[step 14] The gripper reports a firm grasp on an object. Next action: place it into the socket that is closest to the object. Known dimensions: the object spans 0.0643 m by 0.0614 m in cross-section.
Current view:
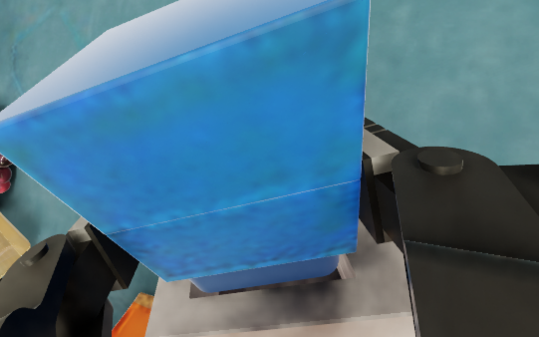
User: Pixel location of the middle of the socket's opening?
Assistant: (256, 219)
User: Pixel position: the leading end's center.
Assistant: (252, 212)
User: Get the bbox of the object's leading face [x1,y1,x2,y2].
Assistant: [191, 153, 348, 296]
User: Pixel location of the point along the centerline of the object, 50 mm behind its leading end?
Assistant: (221, 142)
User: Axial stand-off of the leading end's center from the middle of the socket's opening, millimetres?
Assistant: 6.4 mm
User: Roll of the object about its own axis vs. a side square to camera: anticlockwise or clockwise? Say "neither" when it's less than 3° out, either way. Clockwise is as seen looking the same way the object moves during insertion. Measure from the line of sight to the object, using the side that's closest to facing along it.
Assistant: Clockwise
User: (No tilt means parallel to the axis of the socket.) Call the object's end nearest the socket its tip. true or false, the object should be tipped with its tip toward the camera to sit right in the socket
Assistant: true
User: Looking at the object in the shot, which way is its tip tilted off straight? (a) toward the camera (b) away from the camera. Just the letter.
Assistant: b
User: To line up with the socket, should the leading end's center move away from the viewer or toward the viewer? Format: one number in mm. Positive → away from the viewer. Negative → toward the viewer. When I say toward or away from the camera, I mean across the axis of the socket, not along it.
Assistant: 1.0
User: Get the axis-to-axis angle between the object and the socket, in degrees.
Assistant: 10°
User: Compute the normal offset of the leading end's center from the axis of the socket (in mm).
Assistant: 1.3 mm
